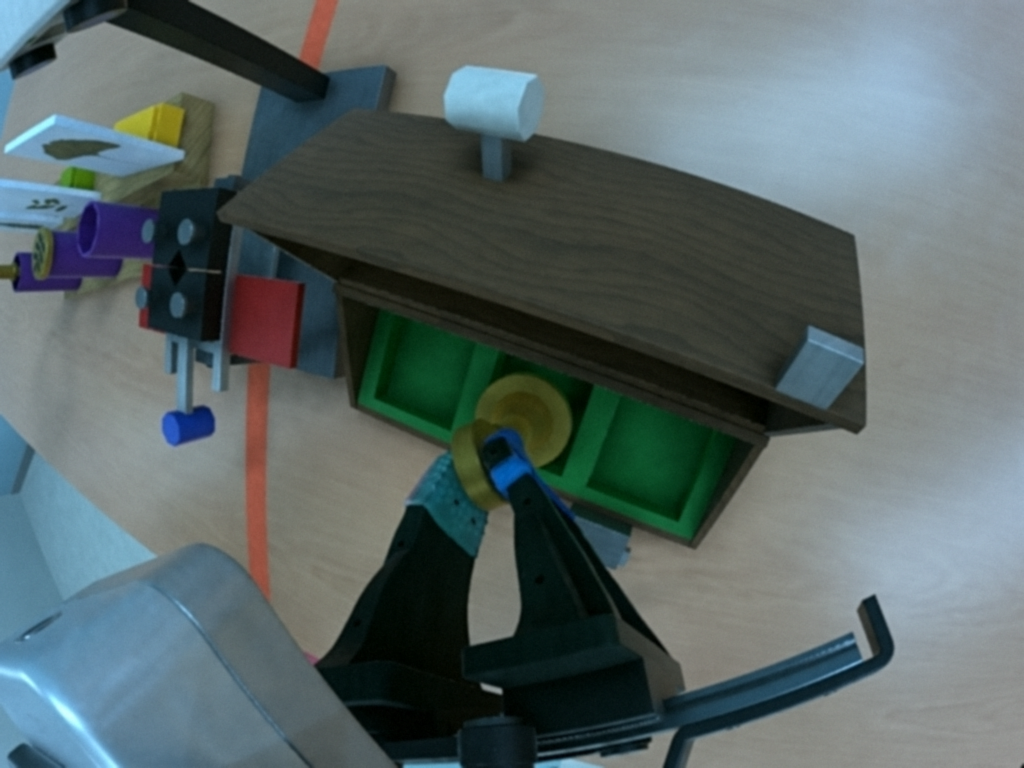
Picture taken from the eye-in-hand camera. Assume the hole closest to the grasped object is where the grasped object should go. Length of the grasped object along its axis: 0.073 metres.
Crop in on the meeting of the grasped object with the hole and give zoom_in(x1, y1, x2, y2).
zoom_in(400, 300, 660, 560)
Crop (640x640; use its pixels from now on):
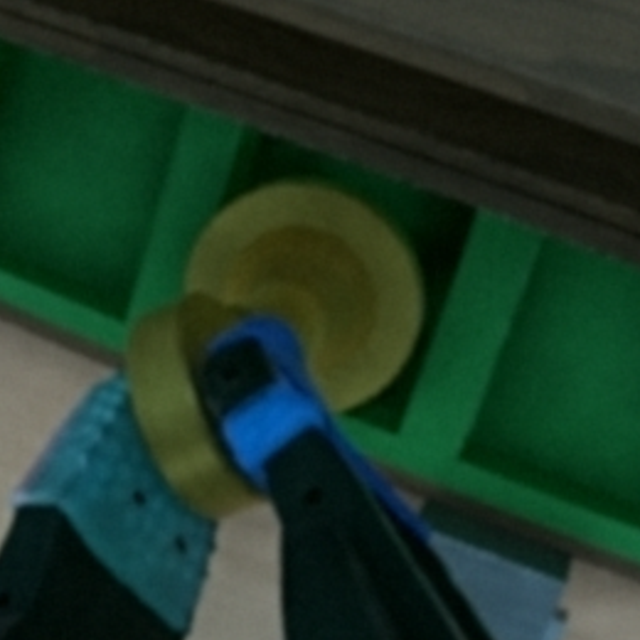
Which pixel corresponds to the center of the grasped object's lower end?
(307, 293)
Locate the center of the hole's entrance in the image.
(322, 279)
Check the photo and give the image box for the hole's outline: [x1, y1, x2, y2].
[176, 119, 481, 437]
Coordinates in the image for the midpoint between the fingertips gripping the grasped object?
(204, 359)
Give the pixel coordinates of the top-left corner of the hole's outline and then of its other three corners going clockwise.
(244, 119), (481, 205), (398, 437), (176, 347)
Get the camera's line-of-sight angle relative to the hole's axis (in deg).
19
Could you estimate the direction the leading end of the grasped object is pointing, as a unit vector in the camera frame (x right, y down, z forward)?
[0.23, -0.17, 0.96]
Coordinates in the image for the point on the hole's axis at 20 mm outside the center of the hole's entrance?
(287, 302)
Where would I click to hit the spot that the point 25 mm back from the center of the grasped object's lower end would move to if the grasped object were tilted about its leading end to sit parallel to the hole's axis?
(260, 324)
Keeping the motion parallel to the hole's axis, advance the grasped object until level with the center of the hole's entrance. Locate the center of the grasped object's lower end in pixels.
(314, 288)
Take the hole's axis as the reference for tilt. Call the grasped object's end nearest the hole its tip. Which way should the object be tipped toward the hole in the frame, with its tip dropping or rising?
dropping
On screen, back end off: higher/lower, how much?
Lower, 3°
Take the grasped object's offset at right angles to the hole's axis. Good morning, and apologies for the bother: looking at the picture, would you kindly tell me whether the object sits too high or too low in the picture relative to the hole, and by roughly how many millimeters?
Too low, by 2 mm
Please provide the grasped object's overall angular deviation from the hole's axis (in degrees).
5
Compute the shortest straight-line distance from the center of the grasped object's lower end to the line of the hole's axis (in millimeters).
2
